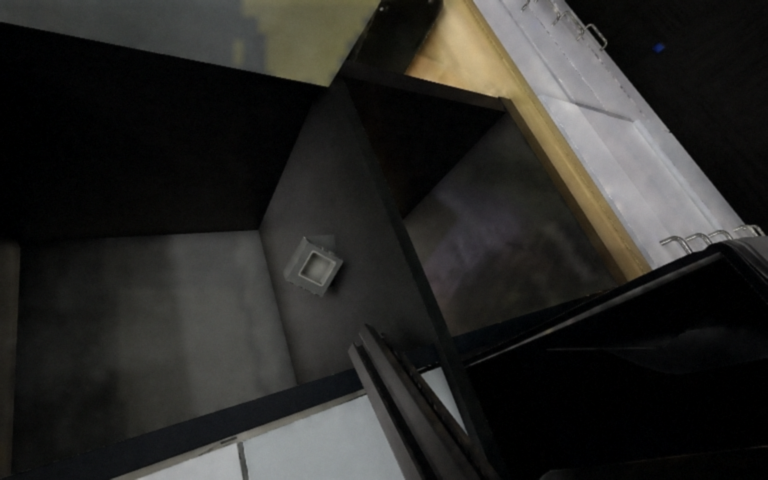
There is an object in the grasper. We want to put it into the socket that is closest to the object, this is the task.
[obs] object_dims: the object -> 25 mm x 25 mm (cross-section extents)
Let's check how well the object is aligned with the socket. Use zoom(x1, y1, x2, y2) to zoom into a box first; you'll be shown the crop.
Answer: zoom(190, 150, 460, 420)
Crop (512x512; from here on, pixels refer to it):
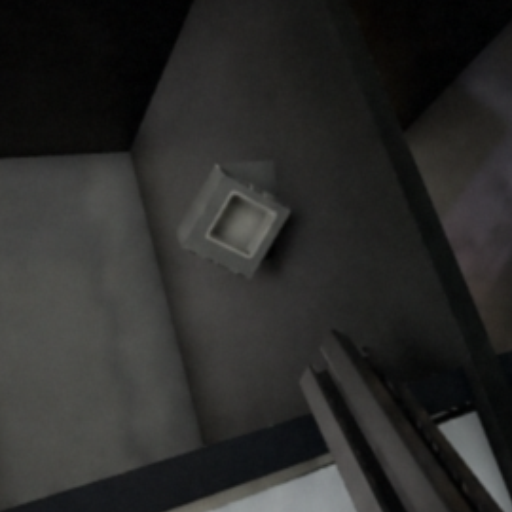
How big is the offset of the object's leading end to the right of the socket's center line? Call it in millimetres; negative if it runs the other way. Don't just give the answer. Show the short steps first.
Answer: Leading end at (340, 368), socket at (241, 225)
Gap along the axis ≈ 162.7 mm
Pushed straight in, it lands at (248, 243)
Its miss has a component of 5.8 px to the right
Scale that way ≈ 1.66 px/mm
Offset = 5.8 / 1.66 = 3.5 mm
So: 3.5
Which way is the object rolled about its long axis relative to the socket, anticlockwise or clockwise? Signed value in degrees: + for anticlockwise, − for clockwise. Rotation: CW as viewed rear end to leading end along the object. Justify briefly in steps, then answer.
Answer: Across its leading end, its midline runs from (324, 396) to (357, 341)
Matched to the socket, that would run from (324, 396) to (357, 340)
So it's rolled about 1° clockwise
So: -1
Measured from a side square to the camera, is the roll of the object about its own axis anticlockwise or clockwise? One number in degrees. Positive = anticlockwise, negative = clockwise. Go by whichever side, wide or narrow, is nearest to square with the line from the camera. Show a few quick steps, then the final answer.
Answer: Across its leading end, its midline runs from (324, 396) to (357, 341)
Square to the camera, that would run from (313, 386) to (367, 350)
So it's rolled about 29° anticlockwise
So: 29
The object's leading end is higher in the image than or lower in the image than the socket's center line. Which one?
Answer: Lower
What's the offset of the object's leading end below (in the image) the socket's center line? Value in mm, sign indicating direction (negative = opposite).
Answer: 12.2
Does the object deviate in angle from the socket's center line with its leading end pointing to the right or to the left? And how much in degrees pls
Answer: Right, 5 degrees
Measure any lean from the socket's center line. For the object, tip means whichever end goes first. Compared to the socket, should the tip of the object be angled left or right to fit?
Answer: Left.
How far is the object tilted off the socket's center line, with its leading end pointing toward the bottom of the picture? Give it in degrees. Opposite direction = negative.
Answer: 4
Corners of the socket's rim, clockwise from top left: (233, 193), (274, 214), (250, 256), (208, 235)
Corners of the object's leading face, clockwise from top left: (331, 327), (382, 354), (350, 408), (297, 383)
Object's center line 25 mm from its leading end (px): (358, 397)
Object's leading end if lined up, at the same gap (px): (332, 341)
